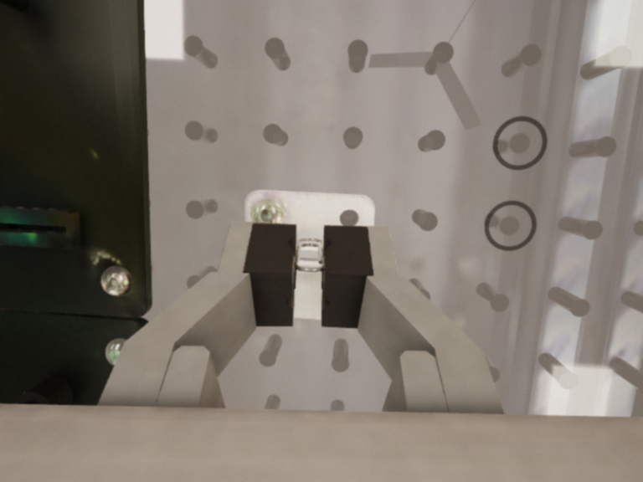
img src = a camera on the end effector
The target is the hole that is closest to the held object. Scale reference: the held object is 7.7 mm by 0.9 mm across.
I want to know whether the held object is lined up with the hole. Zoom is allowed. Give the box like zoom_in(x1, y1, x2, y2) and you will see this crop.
zoom_in(270, 190, 380, 300)
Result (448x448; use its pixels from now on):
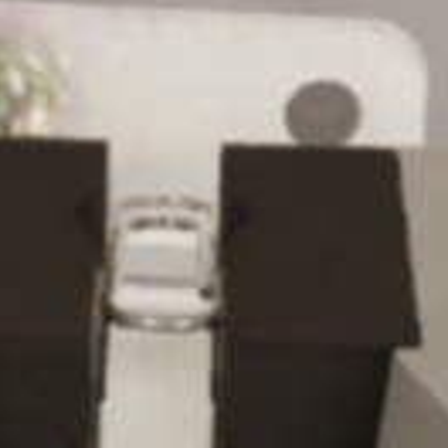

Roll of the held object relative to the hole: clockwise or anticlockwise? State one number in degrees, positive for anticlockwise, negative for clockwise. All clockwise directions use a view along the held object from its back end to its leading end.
1

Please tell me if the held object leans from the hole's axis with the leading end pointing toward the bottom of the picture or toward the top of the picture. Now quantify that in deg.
up, 1°

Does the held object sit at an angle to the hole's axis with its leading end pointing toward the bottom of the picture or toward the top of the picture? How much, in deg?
up, 1°

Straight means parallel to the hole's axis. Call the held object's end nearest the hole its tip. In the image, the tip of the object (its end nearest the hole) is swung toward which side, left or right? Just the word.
left

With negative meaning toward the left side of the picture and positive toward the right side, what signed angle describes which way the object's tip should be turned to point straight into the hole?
+5°

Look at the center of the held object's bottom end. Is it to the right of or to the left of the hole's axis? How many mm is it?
right, 2 mm

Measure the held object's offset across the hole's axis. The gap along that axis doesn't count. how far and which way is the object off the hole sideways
2 mm right

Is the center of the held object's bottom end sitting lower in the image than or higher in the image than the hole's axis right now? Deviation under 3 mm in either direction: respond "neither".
higher

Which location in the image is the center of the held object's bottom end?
(164, 200)

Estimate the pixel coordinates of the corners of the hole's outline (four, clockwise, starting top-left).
(75, 271), (207, 278), (206, 309), (74, 301)

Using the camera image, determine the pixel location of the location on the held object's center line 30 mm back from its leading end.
(158, 303)

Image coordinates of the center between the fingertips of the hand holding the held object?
(163, 206)

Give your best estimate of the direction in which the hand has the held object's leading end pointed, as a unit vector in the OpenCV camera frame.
[-0.02, -0.18, 0.98]

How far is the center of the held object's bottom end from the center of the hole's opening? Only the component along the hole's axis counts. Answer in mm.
Unclear from nearly end-on: roughly 0 to 11 mm. A side view would settle it.

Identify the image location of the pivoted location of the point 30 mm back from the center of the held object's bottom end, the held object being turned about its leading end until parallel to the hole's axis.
(109, 292)

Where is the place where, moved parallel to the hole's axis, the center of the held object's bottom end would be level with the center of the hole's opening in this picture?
(168, 193)

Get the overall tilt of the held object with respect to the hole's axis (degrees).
5°
